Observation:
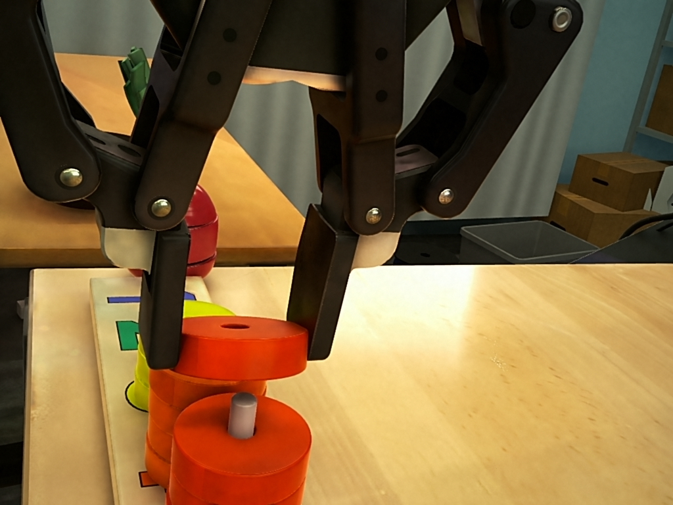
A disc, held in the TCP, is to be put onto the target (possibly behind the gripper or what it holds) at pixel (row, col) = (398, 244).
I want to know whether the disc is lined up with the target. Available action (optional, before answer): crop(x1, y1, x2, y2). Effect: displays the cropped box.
crop(140, 240, 360, 460)
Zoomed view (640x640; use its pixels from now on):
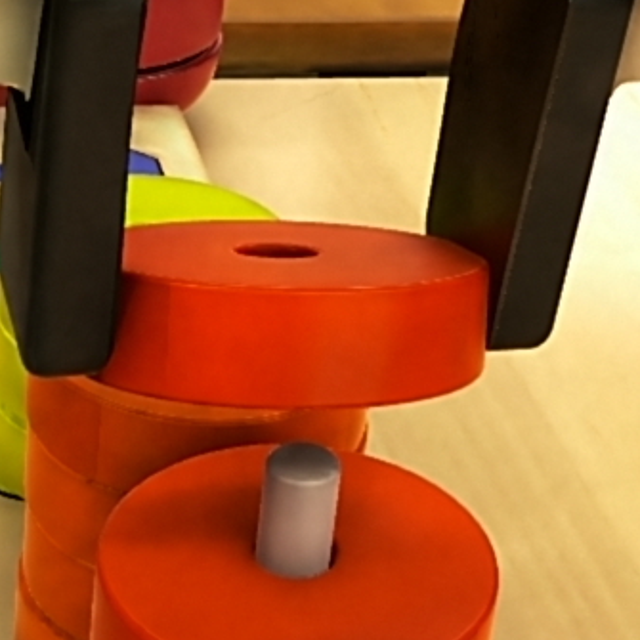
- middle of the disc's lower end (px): (278, 363)
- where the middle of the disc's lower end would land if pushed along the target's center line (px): (270, 441)
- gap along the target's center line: 8 mm
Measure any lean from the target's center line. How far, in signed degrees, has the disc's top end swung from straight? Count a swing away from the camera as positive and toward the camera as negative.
+19°
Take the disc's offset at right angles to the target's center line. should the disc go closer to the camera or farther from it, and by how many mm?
closer to the camera, 2 mm
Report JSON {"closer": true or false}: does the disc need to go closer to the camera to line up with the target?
{"closer": true}
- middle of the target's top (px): (303, 459)
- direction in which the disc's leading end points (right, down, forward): [-0.06, 1.00, 0.06]
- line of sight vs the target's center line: 57°
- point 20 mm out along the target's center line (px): (326, 264)
